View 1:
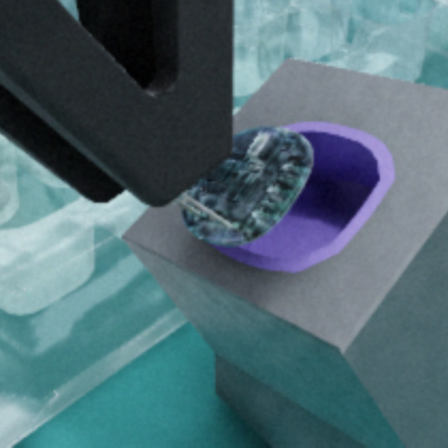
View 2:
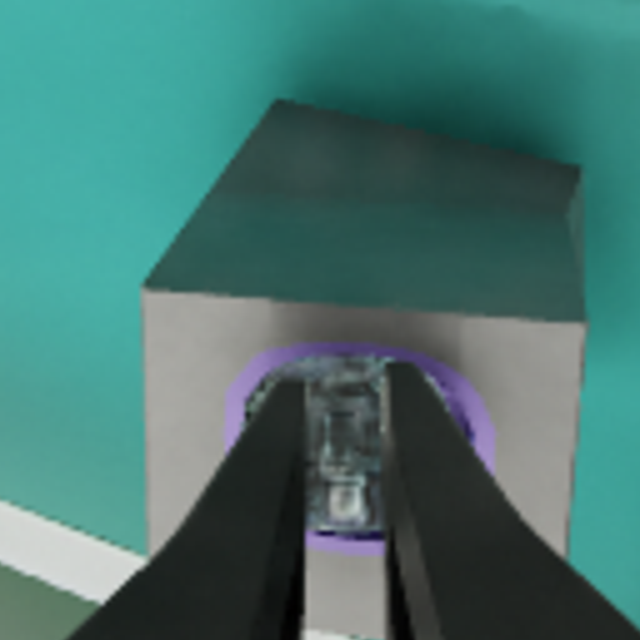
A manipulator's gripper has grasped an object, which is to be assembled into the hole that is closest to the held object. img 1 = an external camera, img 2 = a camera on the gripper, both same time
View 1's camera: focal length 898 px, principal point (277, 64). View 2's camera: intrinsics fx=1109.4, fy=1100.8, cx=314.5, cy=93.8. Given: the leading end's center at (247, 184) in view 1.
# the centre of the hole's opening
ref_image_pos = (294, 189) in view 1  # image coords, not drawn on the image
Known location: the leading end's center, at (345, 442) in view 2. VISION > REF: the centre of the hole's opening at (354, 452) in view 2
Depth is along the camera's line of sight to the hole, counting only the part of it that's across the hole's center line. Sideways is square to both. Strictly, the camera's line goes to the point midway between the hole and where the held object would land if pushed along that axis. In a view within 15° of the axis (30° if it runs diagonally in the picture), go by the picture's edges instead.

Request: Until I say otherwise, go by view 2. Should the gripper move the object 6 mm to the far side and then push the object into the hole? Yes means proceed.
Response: No. Tilt the object's tail end 5° left and 9° to the far side, pivoting on its leading end. Then make that move, and push it straight in.
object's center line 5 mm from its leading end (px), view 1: (227, 165)
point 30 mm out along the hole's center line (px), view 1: (206, 49)
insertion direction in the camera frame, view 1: [0.43, 0.74, 0.52]
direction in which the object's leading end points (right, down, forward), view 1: [0.58, 0.65, 0.49]
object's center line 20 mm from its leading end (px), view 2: (345, 530)
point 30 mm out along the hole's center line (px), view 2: (320, 624)
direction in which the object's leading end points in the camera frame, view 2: [0.03, -0.11, 0.99]
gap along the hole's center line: 8 mm
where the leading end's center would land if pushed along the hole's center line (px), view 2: (353, 405)
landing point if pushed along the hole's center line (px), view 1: (270, 219)
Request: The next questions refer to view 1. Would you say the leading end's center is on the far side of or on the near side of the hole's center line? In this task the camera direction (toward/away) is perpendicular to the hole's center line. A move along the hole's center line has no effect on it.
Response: near side
